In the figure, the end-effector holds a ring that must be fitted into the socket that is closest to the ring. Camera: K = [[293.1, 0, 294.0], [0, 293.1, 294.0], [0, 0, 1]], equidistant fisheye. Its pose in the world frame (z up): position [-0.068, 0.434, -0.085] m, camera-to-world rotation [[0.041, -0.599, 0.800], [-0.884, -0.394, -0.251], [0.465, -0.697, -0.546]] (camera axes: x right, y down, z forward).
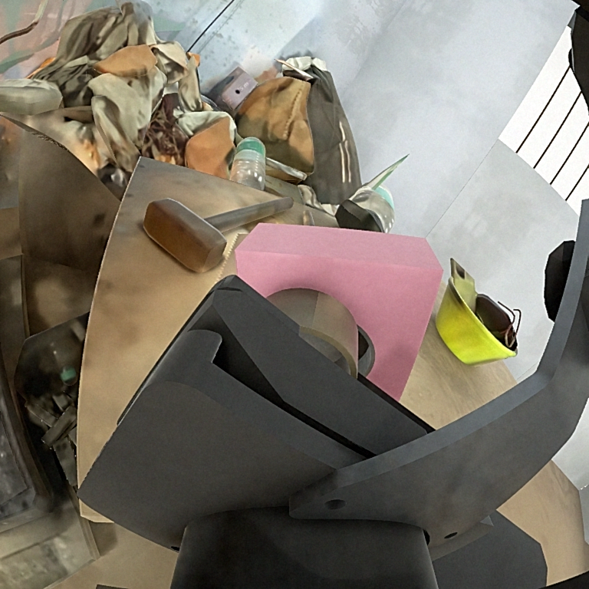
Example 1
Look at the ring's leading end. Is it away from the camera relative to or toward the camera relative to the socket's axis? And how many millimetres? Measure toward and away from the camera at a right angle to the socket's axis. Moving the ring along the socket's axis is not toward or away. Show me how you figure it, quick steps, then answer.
Leading end at (303,333), socket at (319,356)
Gap along the axis ≈ 2.7 mm
Pushed straight in, it lands at (304,330)
Its miss has a component of 23.0 px toward the camera
Scale that way ≈ 1.35 px/mm
Offset = 23.0 / 1.35 = 17.0 mm
Answer: Toward, 17.0 mm
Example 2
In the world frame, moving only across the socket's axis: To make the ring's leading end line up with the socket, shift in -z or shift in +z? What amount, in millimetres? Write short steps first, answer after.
Move right ≈ 10.7 mm, along [-0.15, -0.92, 0.37]
Move away from the camera ≈ 17.0 mm, along [-0.06, -0.36, -0.93]
z: 10.7 × 0.37 + 17.0 × -0.93 = -11.9 mm
Answer: -z, 11.9 mm
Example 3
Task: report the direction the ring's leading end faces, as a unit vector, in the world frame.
[0.99, -0.15, 0.00]
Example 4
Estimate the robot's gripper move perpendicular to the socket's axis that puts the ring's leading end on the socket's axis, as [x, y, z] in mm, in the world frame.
[-2.6, -16.0, -11.8]
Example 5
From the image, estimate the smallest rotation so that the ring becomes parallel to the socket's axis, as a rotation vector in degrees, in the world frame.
[0, 0, -1]
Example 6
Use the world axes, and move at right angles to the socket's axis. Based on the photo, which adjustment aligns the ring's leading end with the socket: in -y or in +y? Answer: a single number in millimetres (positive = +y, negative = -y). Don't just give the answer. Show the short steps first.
Move right ≈ 10.7 mm, along [-0.15, -0.92, 0.37]
Move away from the camera ≈ 17.0 mm, along [-0.06, -0.36, -0.93]
y: 10.7 × -0.92 + 17.0 × -0.36 = -16.0 mm
Answer: -16.0
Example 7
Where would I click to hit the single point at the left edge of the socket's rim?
(268,346)
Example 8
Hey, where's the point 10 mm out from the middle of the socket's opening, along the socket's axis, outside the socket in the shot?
(316,369)
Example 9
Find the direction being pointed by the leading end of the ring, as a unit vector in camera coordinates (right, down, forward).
[0.17, -0.53, 0.83]
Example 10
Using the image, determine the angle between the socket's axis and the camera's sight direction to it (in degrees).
45°
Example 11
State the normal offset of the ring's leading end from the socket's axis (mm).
20.1 mm
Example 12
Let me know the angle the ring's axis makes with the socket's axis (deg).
1°
